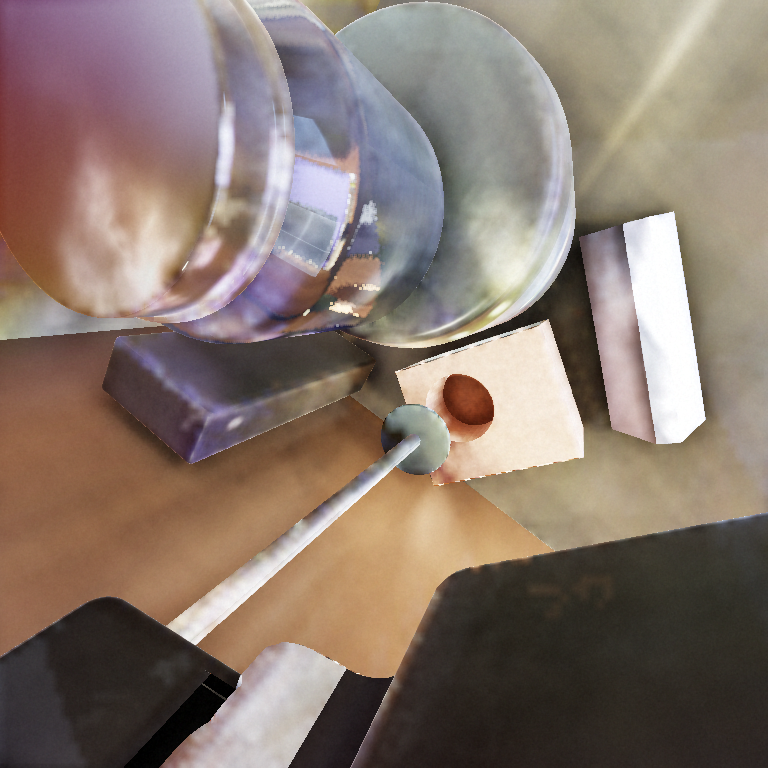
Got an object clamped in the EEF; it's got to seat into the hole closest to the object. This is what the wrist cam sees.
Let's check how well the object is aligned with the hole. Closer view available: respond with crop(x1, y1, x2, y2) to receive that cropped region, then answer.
crop(280, 310, 610, 640)
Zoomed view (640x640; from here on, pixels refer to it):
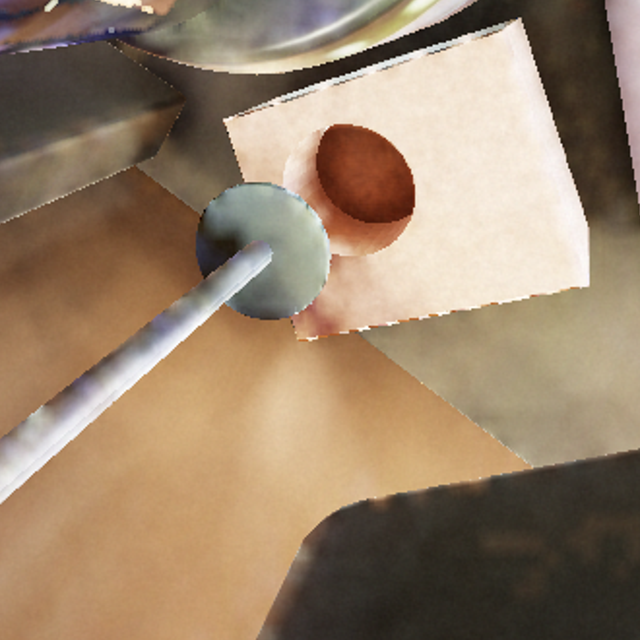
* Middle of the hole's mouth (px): [346, 191]
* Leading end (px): [262, 249]
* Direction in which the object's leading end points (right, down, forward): [0.40, -0.17, 0.90]
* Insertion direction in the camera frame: [0.39, -0.18, 0.90]
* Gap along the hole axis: 33.7 mm
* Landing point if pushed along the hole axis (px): [313, 205]
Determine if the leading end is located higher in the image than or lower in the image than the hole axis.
Lower
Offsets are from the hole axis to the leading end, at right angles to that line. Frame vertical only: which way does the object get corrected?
Toward the top
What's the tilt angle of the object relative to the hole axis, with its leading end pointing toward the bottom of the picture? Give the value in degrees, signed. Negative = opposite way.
0
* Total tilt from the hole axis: 1°
